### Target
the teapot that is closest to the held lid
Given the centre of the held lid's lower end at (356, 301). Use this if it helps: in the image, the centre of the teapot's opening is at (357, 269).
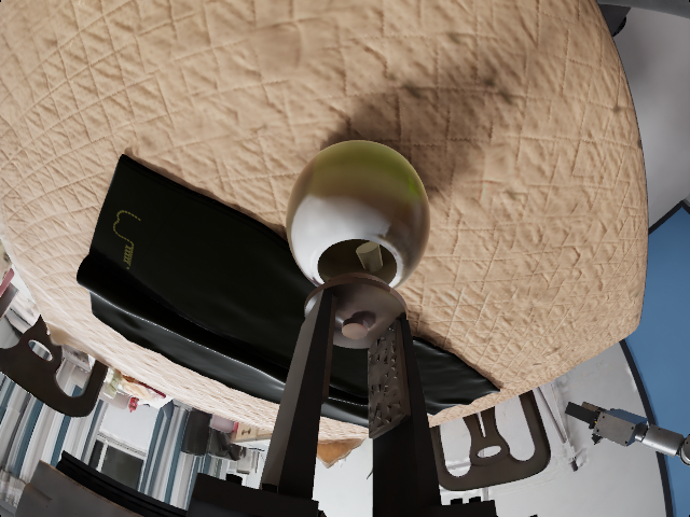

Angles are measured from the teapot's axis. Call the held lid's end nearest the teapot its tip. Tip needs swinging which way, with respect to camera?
Toward the camera.
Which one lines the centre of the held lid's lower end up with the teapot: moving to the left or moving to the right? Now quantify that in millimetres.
0 mm
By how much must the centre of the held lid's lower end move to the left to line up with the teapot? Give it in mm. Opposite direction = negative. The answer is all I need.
0
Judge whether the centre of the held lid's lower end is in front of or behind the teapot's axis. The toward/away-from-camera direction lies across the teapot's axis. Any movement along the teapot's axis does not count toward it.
behind
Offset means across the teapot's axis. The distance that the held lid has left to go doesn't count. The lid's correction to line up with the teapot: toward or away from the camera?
Toward
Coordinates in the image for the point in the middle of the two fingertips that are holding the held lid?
(353, 325)
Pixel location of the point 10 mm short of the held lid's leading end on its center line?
(355, 317)
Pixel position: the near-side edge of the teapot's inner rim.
(357, 238)
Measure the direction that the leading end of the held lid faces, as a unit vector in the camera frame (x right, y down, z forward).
[0.07, -0.62, 0.78]
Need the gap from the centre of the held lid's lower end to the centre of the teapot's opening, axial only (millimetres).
18 mm
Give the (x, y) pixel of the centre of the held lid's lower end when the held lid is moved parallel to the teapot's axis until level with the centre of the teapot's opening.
(357, 273)
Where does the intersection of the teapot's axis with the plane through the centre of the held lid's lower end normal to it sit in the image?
(356, 297)
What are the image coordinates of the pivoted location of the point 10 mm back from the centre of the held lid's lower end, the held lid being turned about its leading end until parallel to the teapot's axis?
(356, 319)
